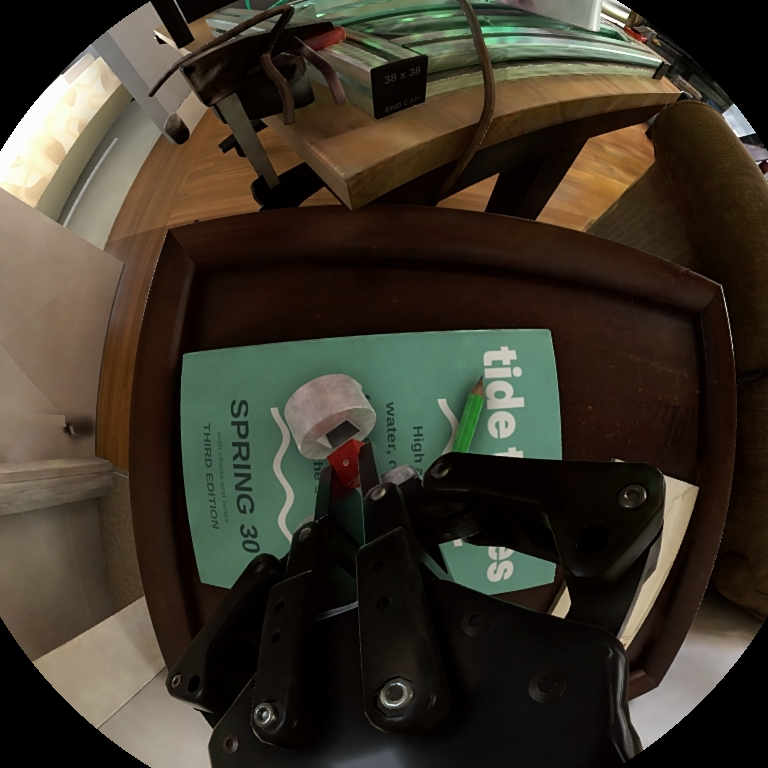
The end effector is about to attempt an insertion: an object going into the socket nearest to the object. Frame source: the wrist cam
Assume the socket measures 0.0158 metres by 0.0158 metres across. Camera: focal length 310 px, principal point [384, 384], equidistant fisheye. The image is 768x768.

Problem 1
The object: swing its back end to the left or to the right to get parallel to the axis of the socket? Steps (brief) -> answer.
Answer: Leading end at [348, 450]
10 mm back along its center line: [357, 469]
If it were straight, that would be at [358, 469]
The difference has a component of 1.4 px to the left
At about 2.38 px/mm, that's 1.4 / 2.38 = 0.6 mm
Its back end leans asin(0.6 / 10) = 3° that way, so its leading end points to the right
Final answer: right
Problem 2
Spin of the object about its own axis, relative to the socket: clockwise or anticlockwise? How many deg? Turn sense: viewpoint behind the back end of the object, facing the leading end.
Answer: 10 degrees anticlockwise
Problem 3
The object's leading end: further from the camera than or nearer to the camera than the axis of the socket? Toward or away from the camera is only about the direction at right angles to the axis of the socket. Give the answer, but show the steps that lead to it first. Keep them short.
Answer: Leading end at [348, 450], socket at [339, 435]
Gap along the axis ≈ 7.2 mm
Pushed straight in, it lands at [340, 437]
Its miss has a component of 2.1 px further from the camera
Scale that way ≈ 1.03 px/mm
Offset = 2.1 / 1.03 = 2.0 mm
Final answer: further
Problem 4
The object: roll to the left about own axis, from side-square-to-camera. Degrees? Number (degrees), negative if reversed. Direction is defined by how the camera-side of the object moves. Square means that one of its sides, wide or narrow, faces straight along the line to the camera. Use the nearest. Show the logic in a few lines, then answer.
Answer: Across its leading end, its midline runs from [335, 459] to [361, 440]
Square to the camera, that would run from [332, 457] to [363, 443]
So it's rolled about 25° to the left
Final answer: 25
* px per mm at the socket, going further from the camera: 1.0
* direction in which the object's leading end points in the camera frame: [-0.44, -0.73, 0.53]
